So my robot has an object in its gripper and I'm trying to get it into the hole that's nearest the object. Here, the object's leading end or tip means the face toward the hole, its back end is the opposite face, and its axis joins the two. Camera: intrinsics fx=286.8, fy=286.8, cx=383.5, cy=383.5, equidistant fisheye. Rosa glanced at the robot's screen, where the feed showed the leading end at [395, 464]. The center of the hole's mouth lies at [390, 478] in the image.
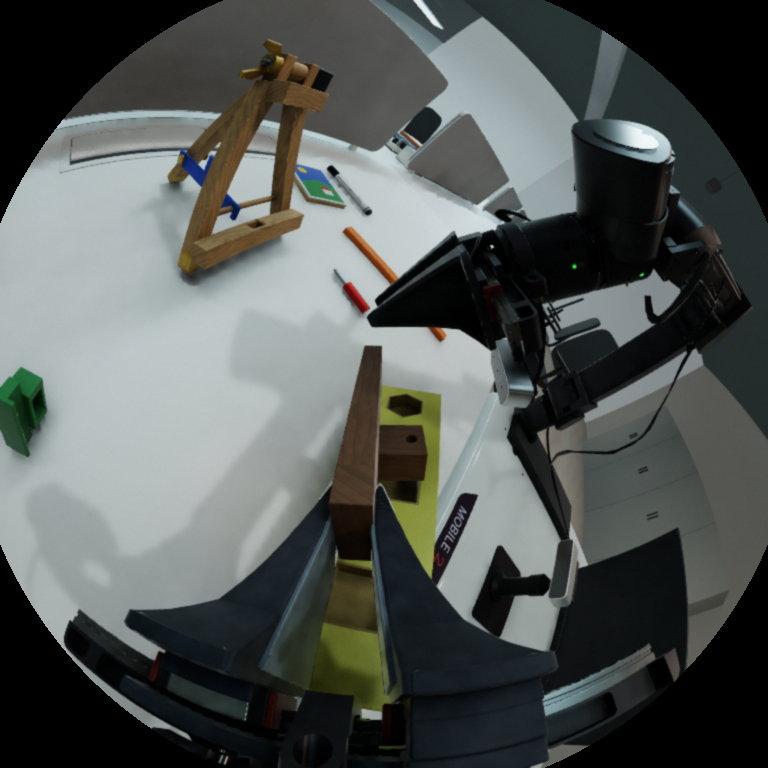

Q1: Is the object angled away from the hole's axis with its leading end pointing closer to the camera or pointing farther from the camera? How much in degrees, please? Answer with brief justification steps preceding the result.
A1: If it were straight, the object would be seen about 41° from end-on
It's seen about 49° from end-on
Its back end leans 49 - 41 = 8° farther from the camera, so its leading end points closer to the camera
Final answer: closer, 8°
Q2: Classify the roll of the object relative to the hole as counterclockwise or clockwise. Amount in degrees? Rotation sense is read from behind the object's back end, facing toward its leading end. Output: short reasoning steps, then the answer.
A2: Across its leading end, its midline runs from [368, 464] to [421, 465]
Matched to the hole, that would run from [369, 461] to [422, 467]
So it's rolled about 9° counterclockwise
Final answer: counterclockwise, 9°
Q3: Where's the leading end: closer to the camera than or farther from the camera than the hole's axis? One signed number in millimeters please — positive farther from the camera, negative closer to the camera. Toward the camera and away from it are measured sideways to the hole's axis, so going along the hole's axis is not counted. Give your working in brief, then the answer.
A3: Leading end at [395, 464], hole at [390, 478]
Gap along the axis ≈ 10.6 mm
Pushed straight in, it lands at [393, 475]
Its miss has a component of 2.8 px farther from the camera
Scale that way ≈ 1.23 px/mm
Offset = 2.8 / 1.23 = 2.3 mm
Final answer: +2.3
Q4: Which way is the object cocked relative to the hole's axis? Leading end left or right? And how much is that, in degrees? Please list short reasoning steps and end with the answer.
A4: Leading end at [395, 464]
50 mm back along its center line: [398, 390]
If it were straight, that would be at [405, 398]
The difference has a component of 7.7 px left
At about 2.0 px/mm, that's 7.7 / 2.0 = 3.8 mm
Its back end leans asin(3.8 / 50) = 4° that way, so its leading end points right
Final answer: right, 4°
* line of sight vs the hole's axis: 38°
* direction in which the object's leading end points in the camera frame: [-0.01, 0.90, 0.43]
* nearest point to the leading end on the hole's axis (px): [392, 467]
